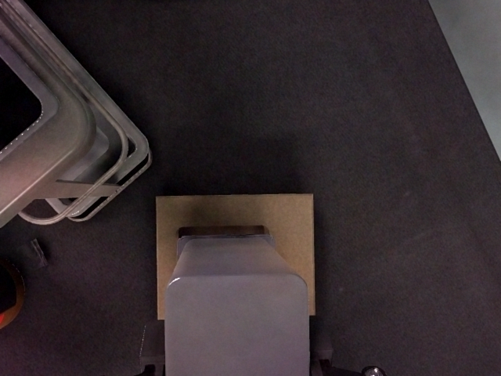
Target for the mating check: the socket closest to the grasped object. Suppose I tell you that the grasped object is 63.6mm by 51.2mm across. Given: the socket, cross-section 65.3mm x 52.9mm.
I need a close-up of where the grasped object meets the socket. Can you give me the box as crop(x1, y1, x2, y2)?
crop(80, 106, 350, 376)
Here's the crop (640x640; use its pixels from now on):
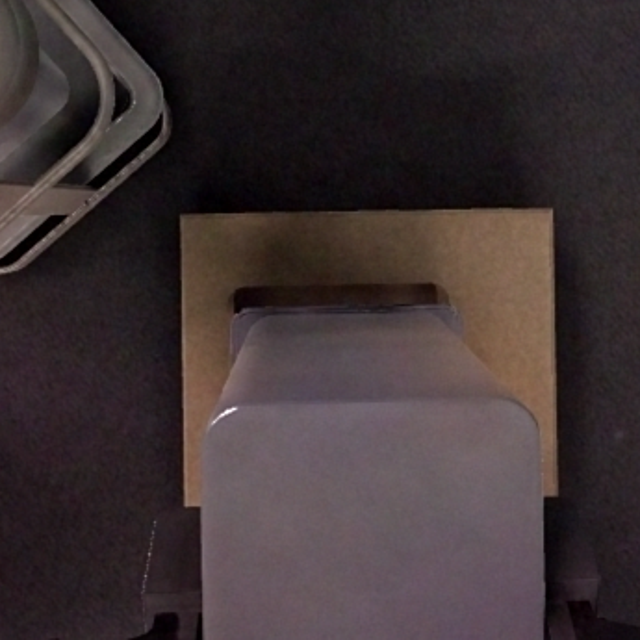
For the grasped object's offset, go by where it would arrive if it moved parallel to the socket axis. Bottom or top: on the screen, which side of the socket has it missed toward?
bottom
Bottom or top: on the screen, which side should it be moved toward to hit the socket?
top
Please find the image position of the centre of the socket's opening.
(340, 422)
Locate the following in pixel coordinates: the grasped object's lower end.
(349, 448)
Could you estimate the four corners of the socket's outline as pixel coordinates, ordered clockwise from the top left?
(226, 287), (449, 282), (453, 555), (230, 564)
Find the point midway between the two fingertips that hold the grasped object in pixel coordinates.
(368, 568)
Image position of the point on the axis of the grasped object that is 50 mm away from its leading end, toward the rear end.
(357, 502)
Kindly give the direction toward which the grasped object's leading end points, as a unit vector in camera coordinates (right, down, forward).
[-0.07, 0.01, 1.00]
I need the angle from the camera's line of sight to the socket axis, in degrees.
10 degrees
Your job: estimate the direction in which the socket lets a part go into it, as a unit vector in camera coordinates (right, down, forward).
[-0.08, 0.01, 1.00]
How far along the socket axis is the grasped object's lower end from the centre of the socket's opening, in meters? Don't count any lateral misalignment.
Hard to tell when looking along the axis: about 0.0010 to 0.0320 m. A side view would settle it.
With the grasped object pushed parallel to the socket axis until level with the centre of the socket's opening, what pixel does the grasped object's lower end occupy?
(346, 431)
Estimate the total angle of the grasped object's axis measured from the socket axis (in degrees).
0 degrees
